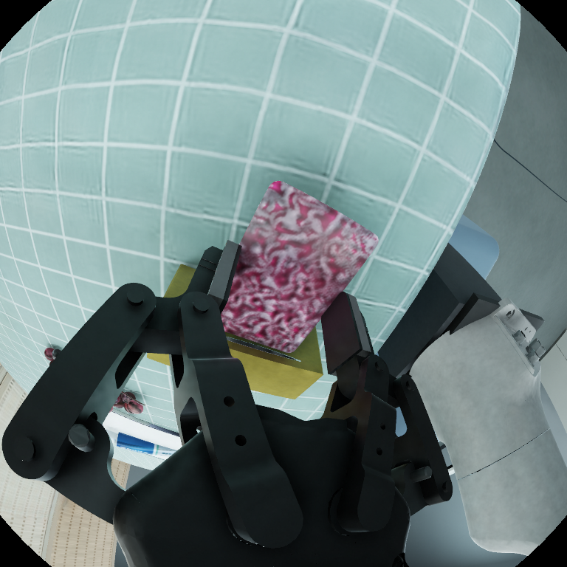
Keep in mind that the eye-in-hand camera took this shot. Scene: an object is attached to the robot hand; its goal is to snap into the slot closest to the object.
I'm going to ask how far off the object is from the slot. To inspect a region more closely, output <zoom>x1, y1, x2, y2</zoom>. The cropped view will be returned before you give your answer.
<zoom>110, 130, 350, 370</zoom>
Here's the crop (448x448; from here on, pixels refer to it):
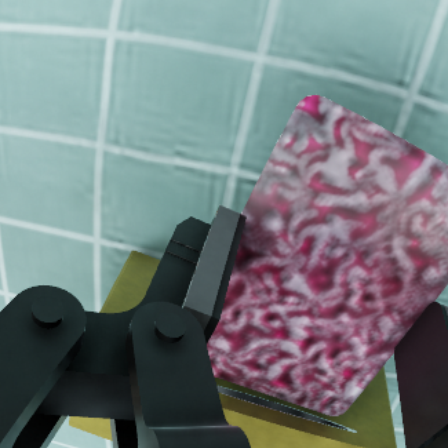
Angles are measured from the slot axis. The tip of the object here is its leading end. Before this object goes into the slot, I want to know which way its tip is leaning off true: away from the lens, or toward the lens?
Toward the lens
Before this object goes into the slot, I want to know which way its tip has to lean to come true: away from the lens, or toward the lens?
Away from the lens
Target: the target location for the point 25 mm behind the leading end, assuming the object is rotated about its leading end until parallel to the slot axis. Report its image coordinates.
(292, 340)
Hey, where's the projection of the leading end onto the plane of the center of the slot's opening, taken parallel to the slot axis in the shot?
(257, 396)
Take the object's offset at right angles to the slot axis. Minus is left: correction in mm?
3 mm
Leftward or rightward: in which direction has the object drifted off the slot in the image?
Leftward
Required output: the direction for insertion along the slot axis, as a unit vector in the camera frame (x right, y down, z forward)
[-0.45, 0.72, 0.52]
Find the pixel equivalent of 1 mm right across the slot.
3.2
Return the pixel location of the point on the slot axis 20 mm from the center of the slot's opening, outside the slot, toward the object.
(292, 363)
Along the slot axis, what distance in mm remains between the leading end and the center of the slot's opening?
2 mm
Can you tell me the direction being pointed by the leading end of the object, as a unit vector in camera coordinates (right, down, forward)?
[-0.47, 0.75, 0.47]
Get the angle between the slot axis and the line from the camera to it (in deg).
43°
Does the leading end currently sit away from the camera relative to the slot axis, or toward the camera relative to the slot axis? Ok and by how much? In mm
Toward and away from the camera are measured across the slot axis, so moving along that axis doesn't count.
0 mm
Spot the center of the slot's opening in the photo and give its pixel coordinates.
(265, 403)
